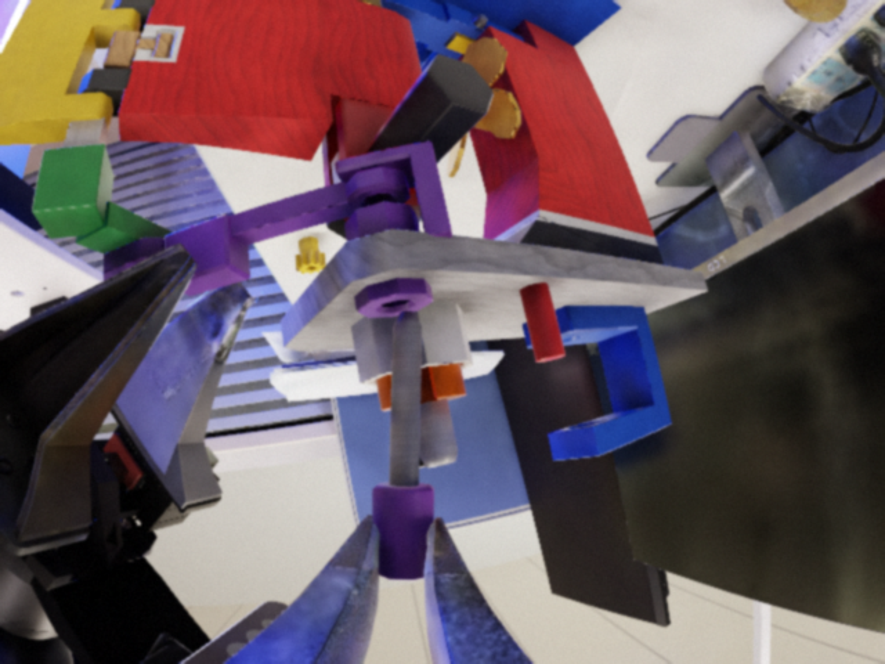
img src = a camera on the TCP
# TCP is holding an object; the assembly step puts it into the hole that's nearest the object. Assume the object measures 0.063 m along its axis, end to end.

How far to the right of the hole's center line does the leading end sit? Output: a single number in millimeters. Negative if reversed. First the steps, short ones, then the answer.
Leading end at [408, 312], hole at [395, 306]
Gap along the axis ≈ 2.2 mm
Pushed straight in, it lands at [406, 304]
Its miss has a component of 11.4 px right
Scale that way ≈ 4.07 px/mm
Offset = 11.4 / 4.07 = 2.8 mm
Final answer: 2.8
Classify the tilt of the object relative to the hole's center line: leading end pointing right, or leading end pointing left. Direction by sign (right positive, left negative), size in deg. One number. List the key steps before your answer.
Leading end at [408, 312]
50 mm back along its center line: [403, 520]
If it were straight, that would be at [447, 517]
The difference has a component of 43.5 px left
At about 4.27 px/mm, that's 43.5 / 4.27 = 10.2 mm
Its rear end leans asin(10.2 / 50) = 12° that way, so its leading end points right
Final answer: 12
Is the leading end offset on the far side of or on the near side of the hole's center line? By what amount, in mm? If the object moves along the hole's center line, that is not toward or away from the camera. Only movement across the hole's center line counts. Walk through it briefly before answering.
Leading end at [408, 312], hole at [395, 306]
Gap along the axis ≈ 2.2 mm
Pushed straight in, it lands at [406, 304]
Its miss has a component of 0.7 px to the near side
Scale that way ≈ 1.11 px/mm
Offset = 0.7 / 1.11 = 0.6 mm
Final answer: near side, 0.6 mm
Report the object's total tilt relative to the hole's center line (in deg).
12°
